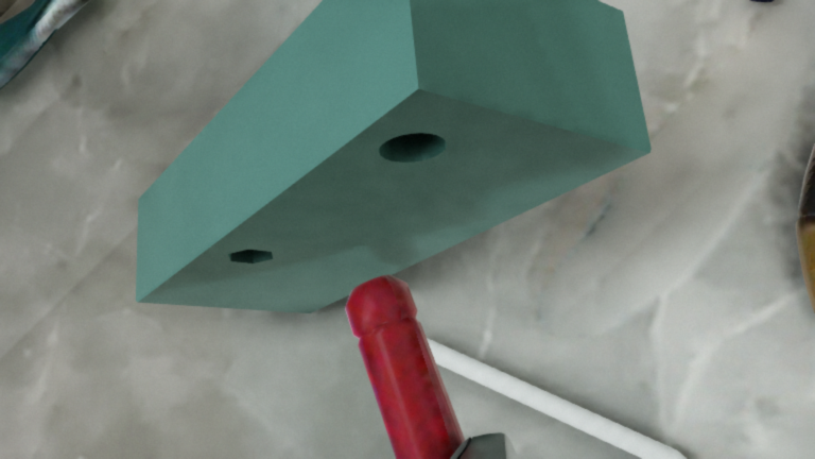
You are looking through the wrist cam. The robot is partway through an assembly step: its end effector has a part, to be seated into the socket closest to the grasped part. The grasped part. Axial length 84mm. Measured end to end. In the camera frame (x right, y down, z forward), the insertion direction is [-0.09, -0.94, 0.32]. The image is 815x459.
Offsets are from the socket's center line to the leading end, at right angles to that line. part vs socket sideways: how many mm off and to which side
7 mm, left

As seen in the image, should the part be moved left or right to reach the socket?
Right

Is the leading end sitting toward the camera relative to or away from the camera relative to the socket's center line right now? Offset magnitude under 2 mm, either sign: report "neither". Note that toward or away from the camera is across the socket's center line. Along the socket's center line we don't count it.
Toward

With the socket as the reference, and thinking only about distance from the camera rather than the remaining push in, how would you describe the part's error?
Closer to the camera than the target

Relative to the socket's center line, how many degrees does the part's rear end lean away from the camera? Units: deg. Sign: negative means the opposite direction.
+3

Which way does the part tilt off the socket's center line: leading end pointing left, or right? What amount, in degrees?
15° left

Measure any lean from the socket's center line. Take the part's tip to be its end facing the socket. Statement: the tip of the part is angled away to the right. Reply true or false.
false
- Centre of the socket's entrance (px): [412, 148]
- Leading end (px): [370, 280]
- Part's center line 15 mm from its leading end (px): [413, 399]
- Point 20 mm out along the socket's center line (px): [426, 284]

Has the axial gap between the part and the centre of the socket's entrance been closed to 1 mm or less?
No
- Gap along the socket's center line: 21 mm
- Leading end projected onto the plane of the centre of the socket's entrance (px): [359, 122]
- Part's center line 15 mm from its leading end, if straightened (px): [380, 406]
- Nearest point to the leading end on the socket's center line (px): [427, 294]
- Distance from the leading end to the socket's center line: 12 mm
